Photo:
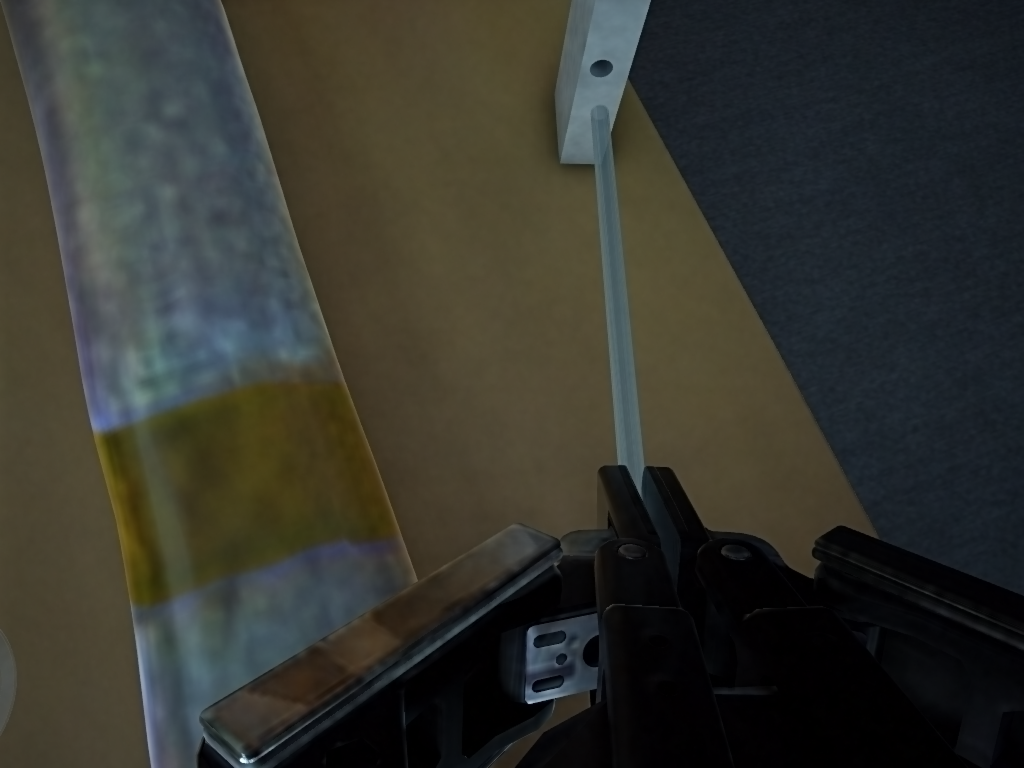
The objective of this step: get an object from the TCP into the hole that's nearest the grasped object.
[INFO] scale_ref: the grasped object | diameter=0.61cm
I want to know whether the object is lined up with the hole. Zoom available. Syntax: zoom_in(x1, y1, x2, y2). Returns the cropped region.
zoom_in(490, 0, 670, 180)
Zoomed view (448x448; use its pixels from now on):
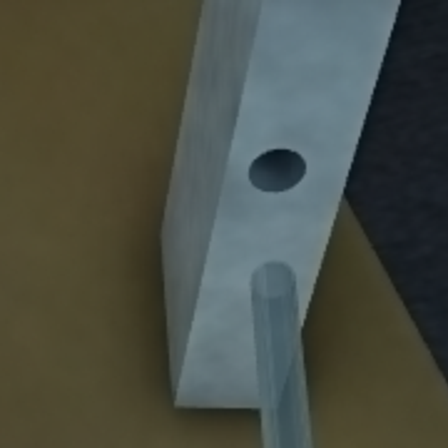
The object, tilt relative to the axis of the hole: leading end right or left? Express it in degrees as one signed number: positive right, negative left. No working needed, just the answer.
0
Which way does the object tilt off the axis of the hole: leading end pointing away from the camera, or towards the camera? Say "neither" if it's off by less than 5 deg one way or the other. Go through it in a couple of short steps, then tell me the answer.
If it were straight, the object would be seen about 49° from end-on
It's seen about 36° from end-on
Its tail end leans 49 - 36 = 13° towards the camera, so its leading end points away from the camera
=> Away
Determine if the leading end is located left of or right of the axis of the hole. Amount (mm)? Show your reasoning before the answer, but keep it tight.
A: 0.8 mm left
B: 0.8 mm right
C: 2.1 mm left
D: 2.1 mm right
Leading end at [272, 279], hole at [277, 171]
Gap along the axis ≈ 18.8 mm
Pushed straight in, it lands at [262, 173]
Its miss has a component of 14.8 px left
Scale that way ≈ 7.19 px/mm
Offset = 14.8 / 7.19 = 2.1 mm
=> C
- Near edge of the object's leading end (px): [270, 260]
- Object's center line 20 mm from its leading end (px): [281, 374]
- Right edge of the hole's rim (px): [306, 166]
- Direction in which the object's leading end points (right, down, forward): [0.01, -0.83, 0.56]
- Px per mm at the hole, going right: 7.2
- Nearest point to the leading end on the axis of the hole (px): [287, 277]
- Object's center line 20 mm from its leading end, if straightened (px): [284, 399]
